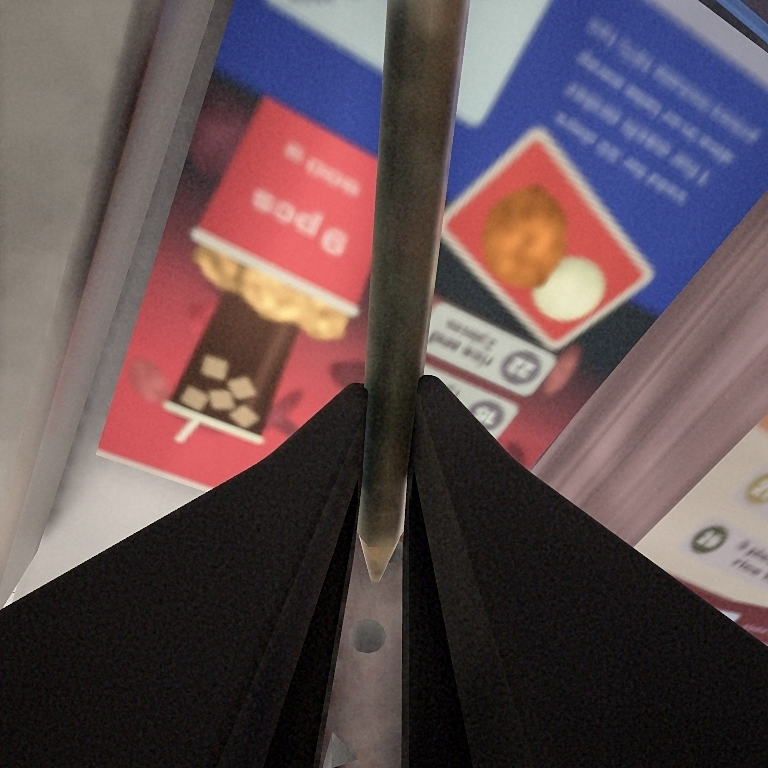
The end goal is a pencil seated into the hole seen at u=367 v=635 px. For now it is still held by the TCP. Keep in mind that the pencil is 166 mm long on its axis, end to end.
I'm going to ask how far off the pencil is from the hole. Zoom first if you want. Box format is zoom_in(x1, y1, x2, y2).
zoom_in(240, 450, 440, 650)
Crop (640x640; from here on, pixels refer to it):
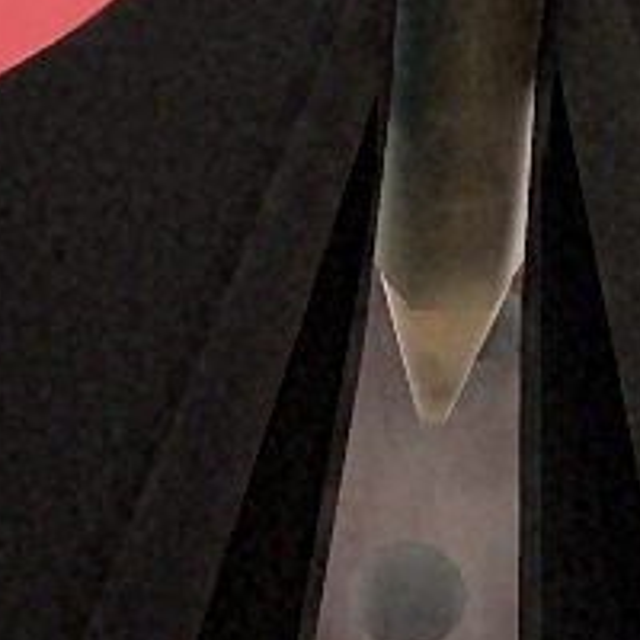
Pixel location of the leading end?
(429, 453)
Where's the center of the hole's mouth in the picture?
(407, 593)
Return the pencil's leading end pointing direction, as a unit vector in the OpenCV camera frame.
[-0.07, 0.84, 0.53]
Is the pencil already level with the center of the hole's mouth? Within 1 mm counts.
Yes
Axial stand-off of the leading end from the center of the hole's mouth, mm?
0.4 mm
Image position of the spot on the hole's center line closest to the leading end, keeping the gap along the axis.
(407, 589)
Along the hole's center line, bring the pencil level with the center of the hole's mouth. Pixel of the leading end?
(428, 457)
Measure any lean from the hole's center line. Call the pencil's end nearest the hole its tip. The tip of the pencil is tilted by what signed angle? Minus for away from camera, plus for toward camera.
+2°
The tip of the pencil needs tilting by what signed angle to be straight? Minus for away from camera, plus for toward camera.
-2°
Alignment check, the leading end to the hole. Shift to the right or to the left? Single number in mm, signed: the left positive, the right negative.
0.6
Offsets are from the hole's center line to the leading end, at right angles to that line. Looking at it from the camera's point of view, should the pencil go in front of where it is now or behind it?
front
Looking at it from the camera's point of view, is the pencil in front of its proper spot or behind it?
behind
